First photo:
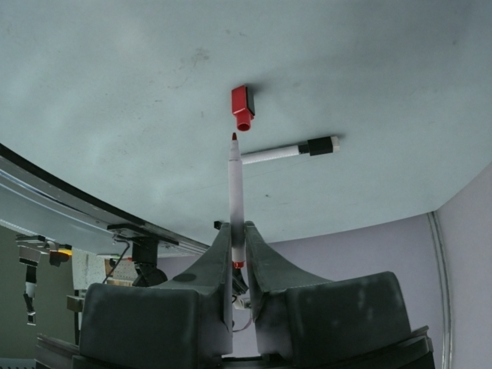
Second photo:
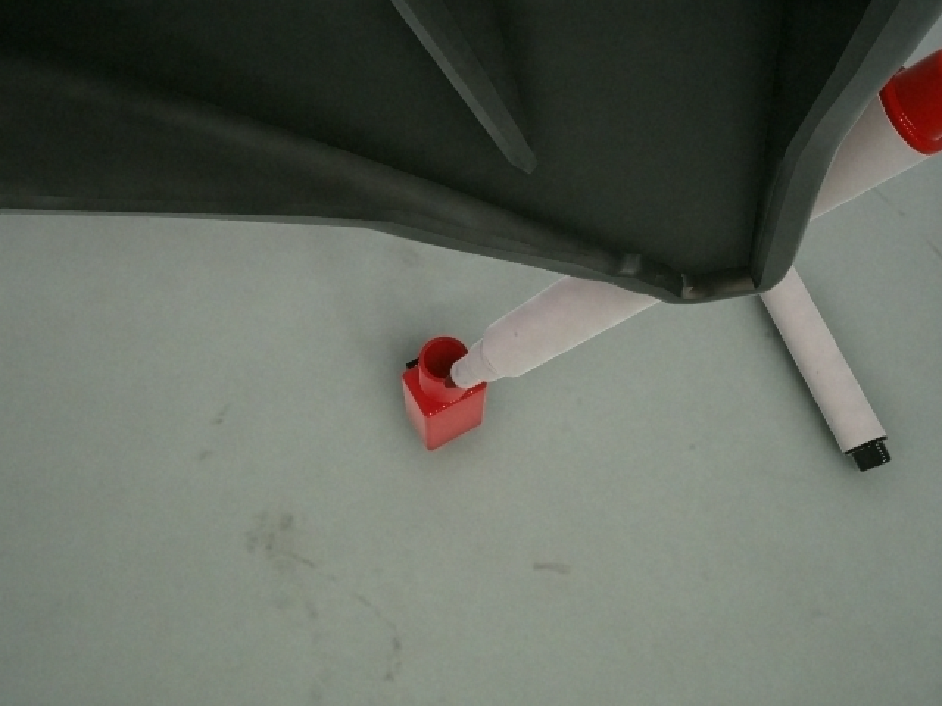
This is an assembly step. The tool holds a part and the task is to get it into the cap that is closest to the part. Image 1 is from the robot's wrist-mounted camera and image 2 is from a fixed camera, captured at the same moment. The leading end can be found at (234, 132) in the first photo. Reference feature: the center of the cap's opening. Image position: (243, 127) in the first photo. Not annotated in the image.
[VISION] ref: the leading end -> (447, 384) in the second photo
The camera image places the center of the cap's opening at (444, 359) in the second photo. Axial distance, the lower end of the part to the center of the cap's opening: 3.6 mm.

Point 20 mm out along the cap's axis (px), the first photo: (245, 152)
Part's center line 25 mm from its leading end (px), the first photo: (235, 171)
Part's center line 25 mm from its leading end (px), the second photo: (532, 334)
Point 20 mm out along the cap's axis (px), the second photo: (444, 311)
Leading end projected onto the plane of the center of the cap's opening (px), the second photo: (447, 391)
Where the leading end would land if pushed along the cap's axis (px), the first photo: (234, 128)
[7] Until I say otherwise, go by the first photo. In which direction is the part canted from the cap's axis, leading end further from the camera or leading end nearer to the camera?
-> Nearer
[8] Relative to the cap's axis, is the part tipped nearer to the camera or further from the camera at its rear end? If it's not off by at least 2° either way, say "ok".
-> Further
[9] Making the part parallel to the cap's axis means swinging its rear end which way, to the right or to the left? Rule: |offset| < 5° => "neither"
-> neither
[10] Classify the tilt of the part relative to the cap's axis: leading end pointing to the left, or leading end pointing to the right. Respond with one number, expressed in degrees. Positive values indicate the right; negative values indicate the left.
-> 1
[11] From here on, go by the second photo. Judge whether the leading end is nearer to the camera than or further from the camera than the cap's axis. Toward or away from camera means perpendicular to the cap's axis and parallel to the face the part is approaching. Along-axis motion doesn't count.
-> Nearer
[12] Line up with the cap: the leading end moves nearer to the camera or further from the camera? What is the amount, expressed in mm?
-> Further, 6 mm
